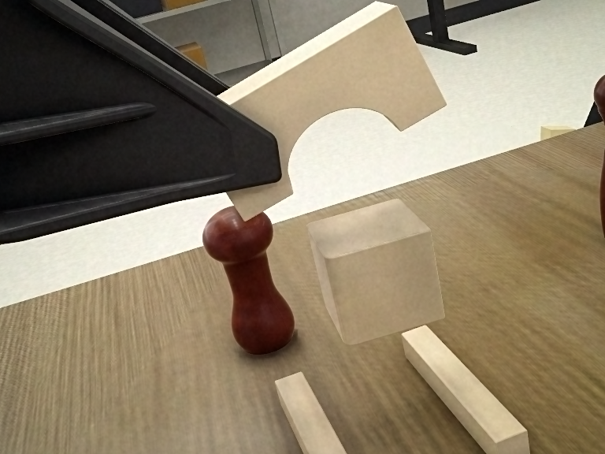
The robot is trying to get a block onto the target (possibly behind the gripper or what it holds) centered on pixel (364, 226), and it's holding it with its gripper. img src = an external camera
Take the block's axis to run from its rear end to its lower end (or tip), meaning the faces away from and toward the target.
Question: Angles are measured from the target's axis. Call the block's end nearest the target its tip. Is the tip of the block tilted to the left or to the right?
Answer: The tip is tilted to the right.
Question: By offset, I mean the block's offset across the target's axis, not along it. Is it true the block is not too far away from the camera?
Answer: No
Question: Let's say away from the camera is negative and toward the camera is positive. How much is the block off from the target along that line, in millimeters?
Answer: -2.8 mm
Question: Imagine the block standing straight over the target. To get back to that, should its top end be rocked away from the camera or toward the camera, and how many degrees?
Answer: Toward the camera, 2.1 degrees.
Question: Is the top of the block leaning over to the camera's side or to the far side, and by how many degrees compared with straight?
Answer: To the far side, 2.1 degrees.
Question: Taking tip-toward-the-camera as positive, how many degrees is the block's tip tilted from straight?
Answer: 2.1 degrees
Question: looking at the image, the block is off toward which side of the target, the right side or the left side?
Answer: the left side
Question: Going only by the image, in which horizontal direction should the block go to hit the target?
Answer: Rightward
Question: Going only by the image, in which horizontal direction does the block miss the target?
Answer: Leftward
